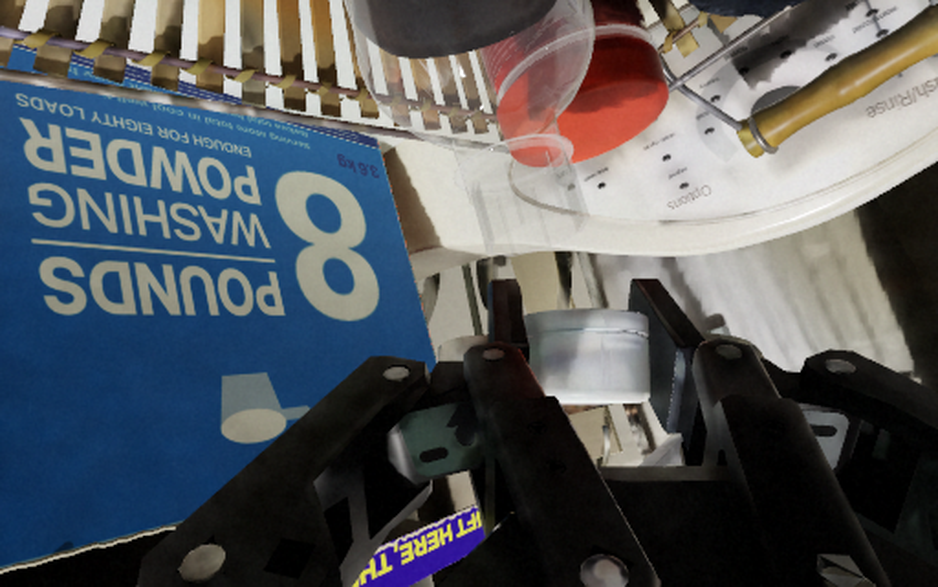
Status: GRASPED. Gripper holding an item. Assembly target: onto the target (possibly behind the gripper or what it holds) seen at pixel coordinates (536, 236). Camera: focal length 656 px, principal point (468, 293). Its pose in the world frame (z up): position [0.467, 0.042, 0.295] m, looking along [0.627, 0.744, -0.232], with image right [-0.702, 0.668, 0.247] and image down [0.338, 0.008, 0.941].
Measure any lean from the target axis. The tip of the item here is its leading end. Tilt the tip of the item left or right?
Left
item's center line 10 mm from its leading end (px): (582, 361)

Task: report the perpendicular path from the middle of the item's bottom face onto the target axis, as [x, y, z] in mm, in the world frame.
[2.2, -4.8, 0.0]
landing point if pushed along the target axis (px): (555, 234)

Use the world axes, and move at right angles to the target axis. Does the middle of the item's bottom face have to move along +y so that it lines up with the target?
no
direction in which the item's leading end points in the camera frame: [0.00, -0.98, 0.20]

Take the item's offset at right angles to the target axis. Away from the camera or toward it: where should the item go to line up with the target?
Toward it

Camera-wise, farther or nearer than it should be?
Farther
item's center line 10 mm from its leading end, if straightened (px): (593, 360)

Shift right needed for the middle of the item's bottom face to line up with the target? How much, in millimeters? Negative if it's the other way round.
-4.4

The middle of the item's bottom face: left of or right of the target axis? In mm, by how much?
4.4 mm right

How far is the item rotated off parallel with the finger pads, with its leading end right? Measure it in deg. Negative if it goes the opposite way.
1
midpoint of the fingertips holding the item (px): (570, 309)
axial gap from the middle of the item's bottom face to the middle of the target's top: 22.0 mm
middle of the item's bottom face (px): (580, 319)
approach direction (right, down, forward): [-0.25, -0.94, 0.23]
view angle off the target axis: 73°
